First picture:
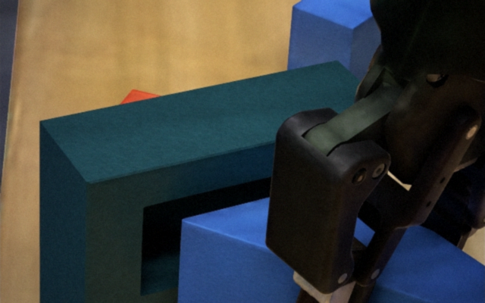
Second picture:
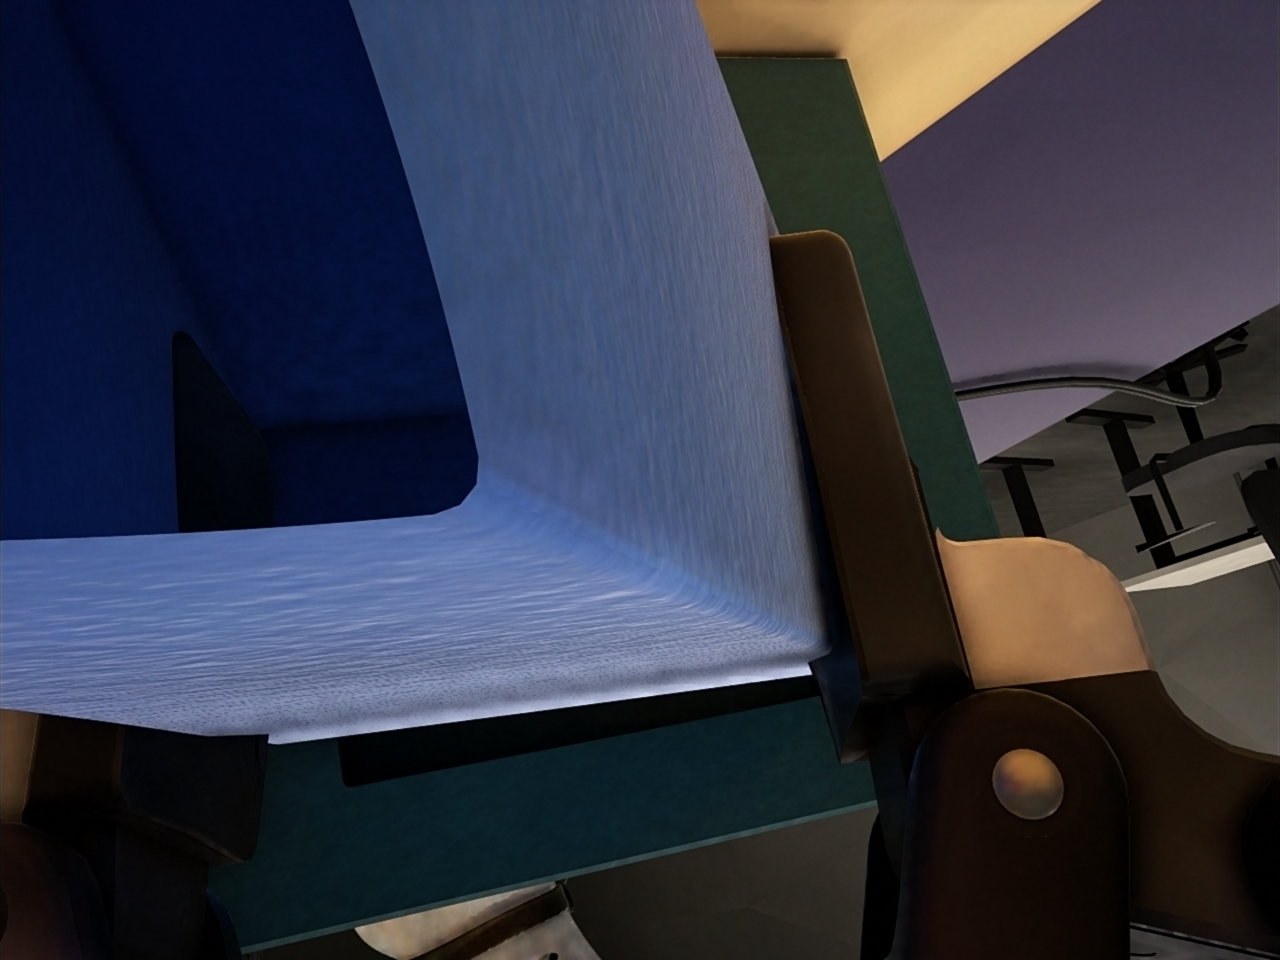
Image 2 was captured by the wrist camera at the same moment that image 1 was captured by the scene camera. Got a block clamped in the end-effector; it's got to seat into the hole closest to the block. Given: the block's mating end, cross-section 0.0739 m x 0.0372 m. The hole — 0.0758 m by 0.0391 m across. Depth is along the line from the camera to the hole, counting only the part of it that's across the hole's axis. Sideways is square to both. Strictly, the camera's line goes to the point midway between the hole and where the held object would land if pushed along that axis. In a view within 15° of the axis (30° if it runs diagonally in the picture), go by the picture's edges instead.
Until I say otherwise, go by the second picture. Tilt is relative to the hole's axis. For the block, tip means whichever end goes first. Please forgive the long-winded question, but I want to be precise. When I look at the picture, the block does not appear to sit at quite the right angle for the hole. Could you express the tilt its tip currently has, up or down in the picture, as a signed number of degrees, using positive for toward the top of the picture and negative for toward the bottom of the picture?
+7°
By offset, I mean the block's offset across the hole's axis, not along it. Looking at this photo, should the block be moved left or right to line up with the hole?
It should be moved right.
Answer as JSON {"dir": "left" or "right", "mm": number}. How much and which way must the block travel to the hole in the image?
{"dir": "right", "mm": 7.9}
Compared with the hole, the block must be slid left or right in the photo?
Right
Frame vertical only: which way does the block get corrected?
Toward the bottom
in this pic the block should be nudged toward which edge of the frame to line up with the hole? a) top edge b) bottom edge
b
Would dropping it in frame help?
Yes
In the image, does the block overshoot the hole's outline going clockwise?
Yes.
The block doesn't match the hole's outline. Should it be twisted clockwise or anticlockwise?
anticlockwise
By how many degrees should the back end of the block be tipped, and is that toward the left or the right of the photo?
4°, toward the right.
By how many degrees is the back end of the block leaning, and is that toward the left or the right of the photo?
4°, toward the left.
